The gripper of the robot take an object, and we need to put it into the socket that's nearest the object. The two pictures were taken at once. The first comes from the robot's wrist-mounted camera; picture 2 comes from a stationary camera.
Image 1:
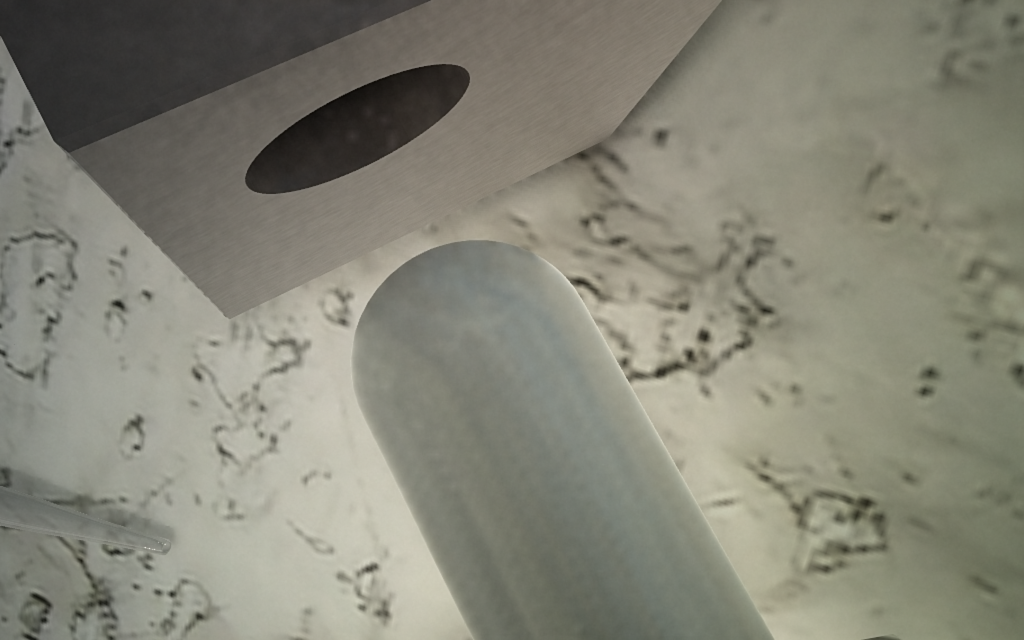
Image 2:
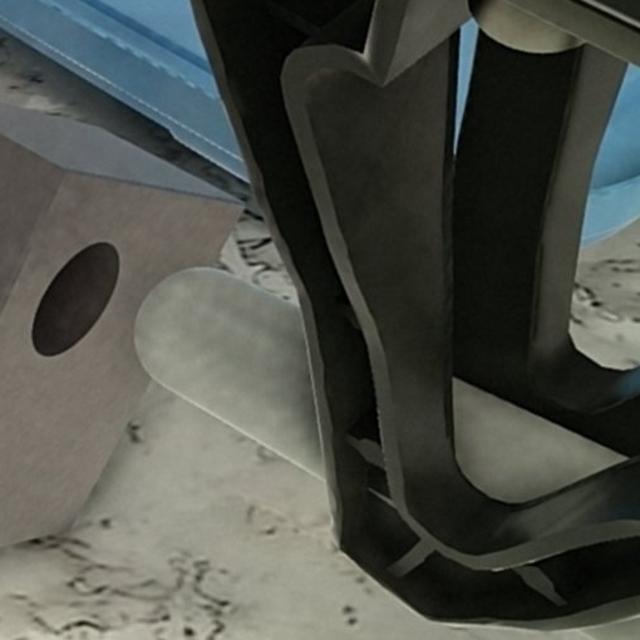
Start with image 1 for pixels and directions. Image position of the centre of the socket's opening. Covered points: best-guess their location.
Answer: (360, 132)

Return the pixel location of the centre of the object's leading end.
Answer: (420, 256)

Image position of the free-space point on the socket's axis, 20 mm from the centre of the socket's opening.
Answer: (513, 425)

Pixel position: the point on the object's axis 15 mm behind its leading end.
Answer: (547, 497)

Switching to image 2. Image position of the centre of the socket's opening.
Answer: (76, 300)

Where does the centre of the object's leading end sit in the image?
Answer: (148, 305)

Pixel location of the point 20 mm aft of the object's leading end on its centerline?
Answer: (307, 388)

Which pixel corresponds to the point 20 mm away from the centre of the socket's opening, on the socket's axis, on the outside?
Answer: (214, 387)

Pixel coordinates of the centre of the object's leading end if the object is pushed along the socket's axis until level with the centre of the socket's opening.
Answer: (87, 268)

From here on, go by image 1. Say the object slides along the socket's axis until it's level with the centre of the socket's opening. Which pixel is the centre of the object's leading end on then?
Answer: (346, 115)

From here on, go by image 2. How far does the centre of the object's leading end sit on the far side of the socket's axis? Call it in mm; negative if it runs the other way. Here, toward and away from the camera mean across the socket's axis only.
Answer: -1.9

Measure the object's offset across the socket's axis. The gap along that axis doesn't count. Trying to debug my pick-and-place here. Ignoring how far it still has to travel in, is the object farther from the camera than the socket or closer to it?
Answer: Closer

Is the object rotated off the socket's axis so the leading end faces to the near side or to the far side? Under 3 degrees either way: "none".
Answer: none

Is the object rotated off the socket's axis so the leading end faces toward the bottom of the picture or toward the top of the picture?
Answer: down

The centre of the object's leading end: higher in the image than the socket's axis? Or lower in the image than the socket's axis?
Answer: higher

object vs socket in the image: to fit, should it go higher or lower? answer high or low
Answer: low

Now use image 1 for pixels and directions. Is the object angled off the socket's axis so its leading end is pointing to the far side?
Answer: yes
